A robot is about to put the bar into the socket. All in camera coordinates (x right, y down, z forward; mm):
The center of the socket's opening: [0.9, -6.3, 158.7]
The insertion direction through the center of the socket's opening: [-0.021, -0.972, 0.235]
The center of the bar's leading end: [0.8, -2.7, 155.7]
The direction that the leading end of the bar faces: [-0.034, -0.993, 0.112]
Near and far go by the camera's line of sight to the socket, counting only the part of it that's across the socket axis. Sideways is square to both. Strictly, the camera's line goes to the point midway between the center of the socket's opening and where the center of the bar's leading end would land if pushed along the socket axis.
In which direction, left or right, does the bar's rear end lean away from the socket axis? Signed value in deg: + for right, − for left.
1
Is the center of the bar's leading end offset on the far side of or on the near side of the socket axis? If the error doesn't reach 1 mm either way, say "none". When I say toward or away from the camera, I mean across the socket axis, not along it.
Near side
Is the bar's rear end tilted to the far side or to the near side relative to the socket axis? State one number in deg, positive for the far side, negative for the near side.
7
